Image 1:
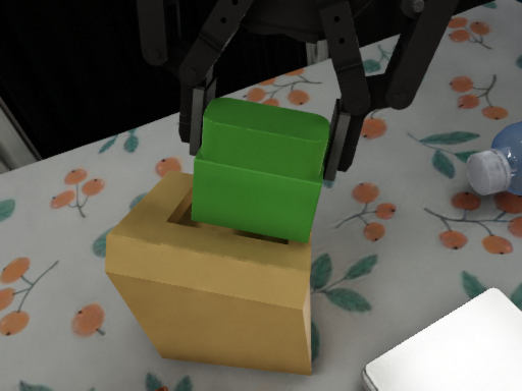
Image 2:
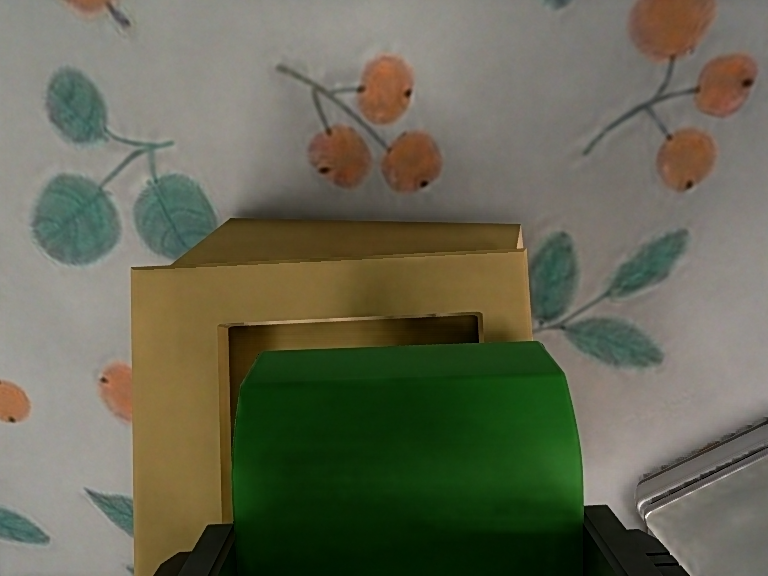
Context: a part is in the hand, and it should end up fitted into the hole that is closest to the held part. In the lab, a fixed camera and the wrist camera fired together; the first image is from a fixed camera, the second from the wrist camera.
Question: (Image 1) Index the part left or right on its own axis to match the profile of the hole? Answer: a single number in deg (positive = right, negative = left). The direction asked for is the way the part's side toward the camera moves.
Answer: 1
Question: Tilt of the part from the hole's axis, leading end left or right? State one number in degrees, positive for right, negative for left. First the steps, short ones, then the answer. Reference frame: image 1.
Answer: Leading end at [258, 196]
50 mm back along its center line: [270, 119]
If it were straight, that would be at [272, 110]
The difference has a component of 1.5 px left
At about 1.92 px/mm, that's 1.5 / 1.92 = 0.8 mm
Its rear end leans asin(0.8 / 50) = 1° that way, so its leading end points right
Answer: 1
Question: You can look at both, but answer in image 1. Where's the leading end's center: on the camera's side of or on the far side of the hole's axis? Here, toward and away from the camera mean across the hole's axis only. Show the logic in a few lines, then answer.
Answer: Leading end at [258, 196], hole at [236, 210]
Gap along the axis ≈ 12.6 mm
Pushed straight in, it lands at [255, 216]
Its miss has a component of 3.9 px towards the camera
Scale that way ≈ 0.67 px/mm
Offset = 3.9 / 0.67 = 5.8 mm
Answer: camera's side
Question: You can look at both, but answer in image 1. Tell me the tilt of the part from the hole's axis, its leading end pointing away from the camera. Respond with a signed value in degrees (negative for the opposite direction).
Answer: 16
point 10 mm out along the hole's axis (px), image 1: [238, 194]
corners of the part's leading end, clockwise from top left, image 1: [218, 158], [315, 176], [307, 244], [190, 220]
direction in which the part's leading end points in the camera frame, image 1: [-0.12, 0.79, 0.60]
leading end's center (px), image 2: [404, 479]
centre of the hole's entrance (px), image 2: [355, 453]
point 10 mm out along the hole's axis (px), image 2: [352, 458]
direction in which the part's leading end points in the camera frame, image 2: [0.00, -0.18, 0.98]
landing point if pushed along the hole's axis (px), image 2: [404, 471]
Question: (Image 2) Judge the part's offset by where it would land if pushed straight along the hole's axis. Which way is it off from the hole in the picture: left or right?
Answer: Right
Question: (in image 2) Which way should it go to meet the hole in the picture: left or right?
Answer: Left
